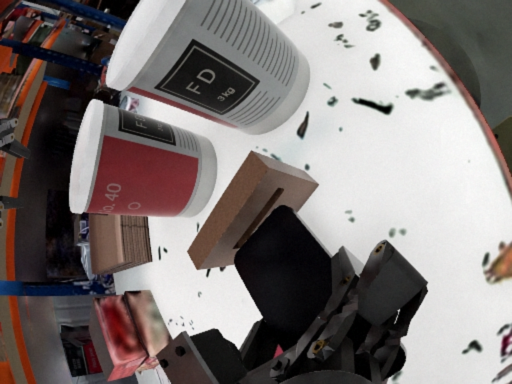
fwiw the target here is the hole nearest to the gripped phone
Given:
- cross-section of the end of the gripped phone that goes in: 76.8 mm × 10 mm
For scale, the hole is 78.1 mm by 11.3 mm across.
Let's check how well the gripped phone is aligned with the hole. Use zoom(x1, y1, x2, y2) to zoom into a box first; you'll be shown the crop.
zoom(200, 90, 420, 310)
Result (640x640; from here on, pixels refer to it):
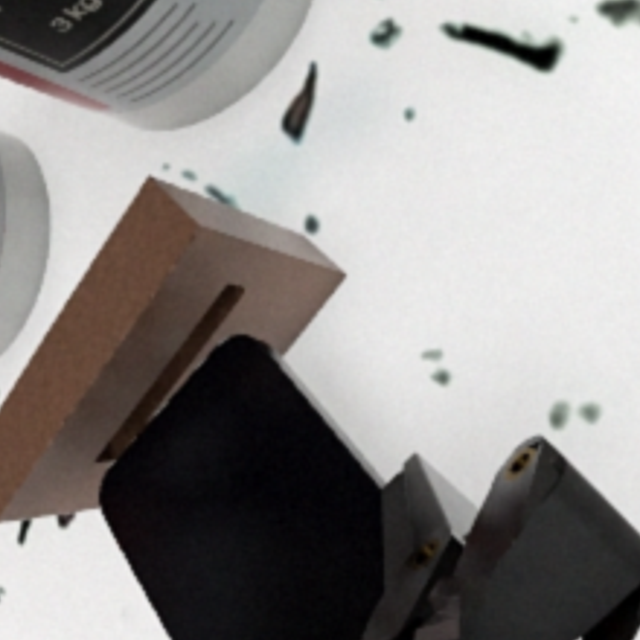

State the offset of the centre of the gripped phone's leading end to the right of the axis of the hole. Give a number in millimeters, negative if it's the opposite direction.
-5.6

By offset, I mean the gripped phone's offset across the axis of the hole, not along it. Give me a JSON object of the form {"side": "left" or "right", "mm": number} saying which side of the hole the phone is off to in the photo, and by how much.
{"side": "left", "mm": 5.6}

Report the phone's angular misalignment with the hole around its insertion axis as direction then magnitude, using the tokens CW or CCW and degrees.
CW 5

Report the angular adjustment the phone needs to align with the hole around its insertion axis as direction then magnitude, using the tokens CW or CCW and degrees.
CCW 5

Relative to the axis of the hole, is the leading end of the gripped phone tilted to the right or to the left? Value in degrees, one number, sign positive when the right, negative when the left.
4

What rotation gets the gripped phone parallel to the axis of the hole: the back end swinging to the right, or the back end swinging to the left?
right

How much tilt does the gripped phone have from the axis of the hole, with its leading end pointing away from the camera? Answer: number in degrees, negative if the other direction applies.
7

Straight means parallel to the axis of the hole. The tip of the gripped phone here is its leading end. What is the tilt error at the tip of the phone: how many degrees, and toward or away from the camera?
7° away from the camera
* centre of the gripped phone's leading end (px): [167, 411]
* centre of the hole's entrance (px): [166, 380]
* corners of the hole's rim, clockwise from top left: [227, 283], [248, 287], [115, 460], [92, 462]
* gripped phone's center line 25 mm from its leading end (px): [207, 471]
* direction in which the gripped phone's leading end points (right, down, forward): [-0.45, -0.61, 0.65]
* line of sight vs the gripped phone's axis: 58 degrees
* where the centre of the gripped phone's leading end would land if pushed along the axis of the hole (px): [152, 391]
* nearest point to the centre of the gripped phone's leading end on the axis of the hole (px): [182, 400]
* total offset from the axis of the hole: 5.7 mm
